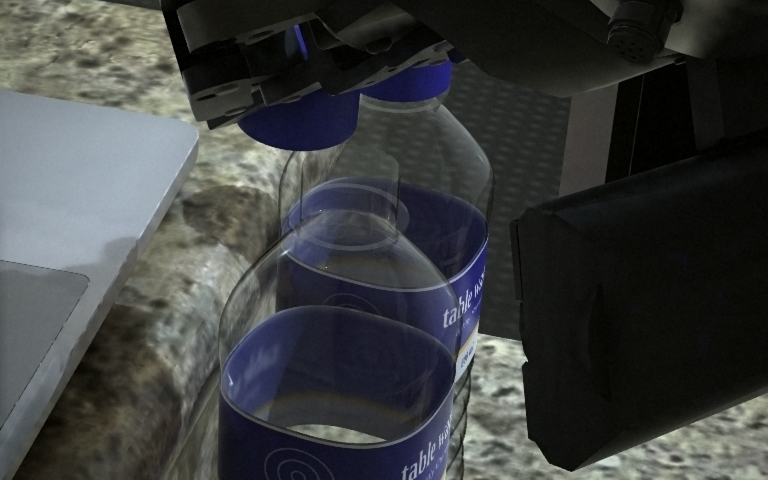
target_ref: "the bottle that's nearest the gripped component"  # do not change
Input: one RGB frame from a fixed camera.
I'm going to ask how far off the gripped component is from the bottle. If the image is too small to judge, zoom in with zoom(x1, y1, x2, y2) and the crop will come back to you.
zoom(150, 0, 480, 330)
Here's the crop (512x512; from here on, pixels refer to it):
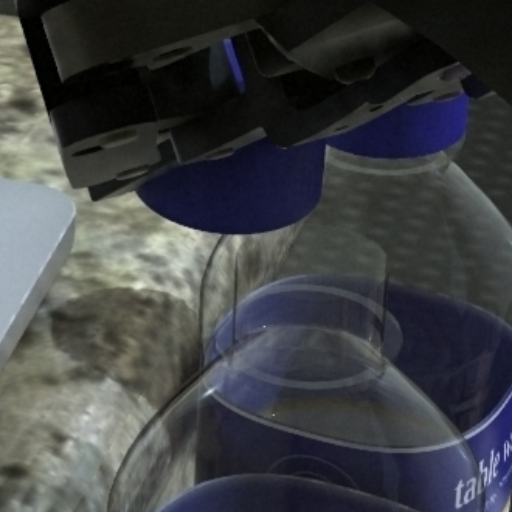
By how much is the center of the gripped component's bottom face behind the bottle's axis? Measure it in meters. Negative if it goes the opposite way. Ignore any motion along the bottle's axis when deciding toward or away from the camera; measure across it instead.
0.0045
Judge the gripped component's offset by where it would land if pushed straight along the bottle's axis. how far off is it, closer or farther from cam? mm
farther, 4.5 mm
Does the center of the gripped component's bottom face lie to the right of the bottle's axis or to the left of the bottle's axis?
Left
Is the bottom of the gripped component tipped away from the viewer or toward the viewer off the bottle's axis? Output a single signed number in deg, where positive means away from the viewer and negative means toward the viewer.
4.1
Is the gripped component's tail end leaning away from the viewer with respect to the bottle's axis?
No
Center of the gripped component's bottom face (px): (226,183)
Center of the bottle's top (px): (312,261)
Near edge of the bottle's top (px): (311,300)
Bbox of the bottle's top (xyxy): [235, 223, 389, 300]
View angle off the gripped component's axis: 57.4°
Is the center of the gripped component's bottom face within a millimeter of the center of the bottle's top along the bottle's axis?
No
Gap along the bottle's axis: 0.0112 m
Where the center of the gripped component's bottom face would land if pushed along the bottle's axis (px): (223,242)
